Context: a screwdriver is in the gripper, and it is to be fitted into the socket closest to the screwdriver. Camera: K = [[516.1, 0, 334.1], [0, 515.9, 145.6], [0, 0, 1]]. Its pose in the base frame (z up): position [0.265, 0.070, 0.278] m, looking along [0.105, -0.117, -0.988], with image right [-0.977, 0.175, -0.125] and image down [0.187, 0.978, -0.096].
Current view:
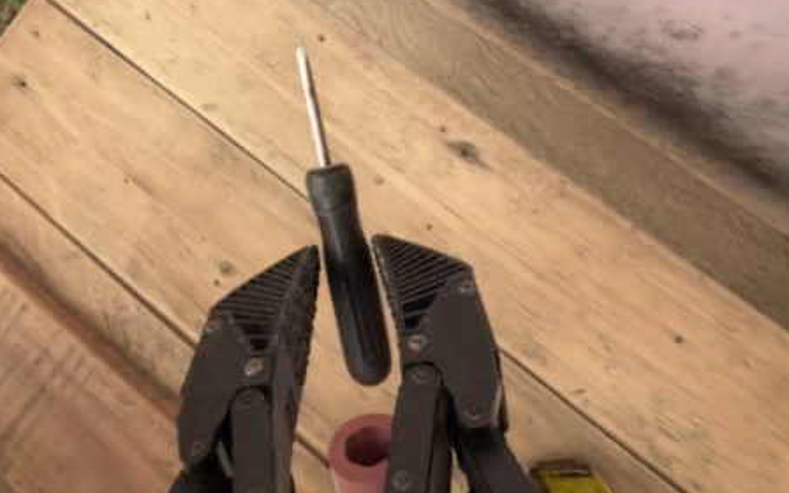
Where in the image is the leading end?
(373, 382)
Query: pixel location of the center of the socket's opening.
(369, 445)
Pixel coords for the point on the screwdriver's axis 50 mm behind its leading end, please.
(348, 264)
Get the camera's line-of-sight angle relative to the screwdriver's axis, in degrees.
60.9°
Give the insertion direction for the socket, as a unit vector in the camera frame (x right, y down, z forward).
[0.21, 0.95, 0.23]
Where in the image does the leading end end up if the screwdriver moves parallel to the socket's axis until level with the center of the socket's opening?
(386, 443)
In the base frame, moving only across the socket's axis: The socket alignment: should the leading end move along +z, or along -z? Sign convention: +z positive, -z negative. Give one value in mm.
0
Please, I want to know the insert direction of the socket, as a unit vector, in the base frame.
[0.00, 0.94, -0.35]
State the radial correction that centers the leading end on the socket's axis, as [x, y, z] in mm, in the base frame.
[7.3, -0.1, -0.3]
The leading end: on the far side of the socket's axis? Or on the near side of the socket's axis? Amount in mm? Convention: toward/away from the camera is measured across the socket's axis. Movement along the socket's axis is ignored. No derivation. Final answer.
Near side, 1 mm
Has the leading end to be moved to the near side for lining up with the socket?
No
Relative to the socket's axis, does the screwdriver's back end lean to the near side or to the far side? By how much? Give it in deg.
Far side, 9.3°
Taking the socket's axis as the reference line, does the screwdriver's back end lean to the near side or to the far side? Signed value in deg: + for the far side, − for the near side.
+9.3
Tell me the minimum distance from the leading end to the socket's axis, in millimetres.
7 mm
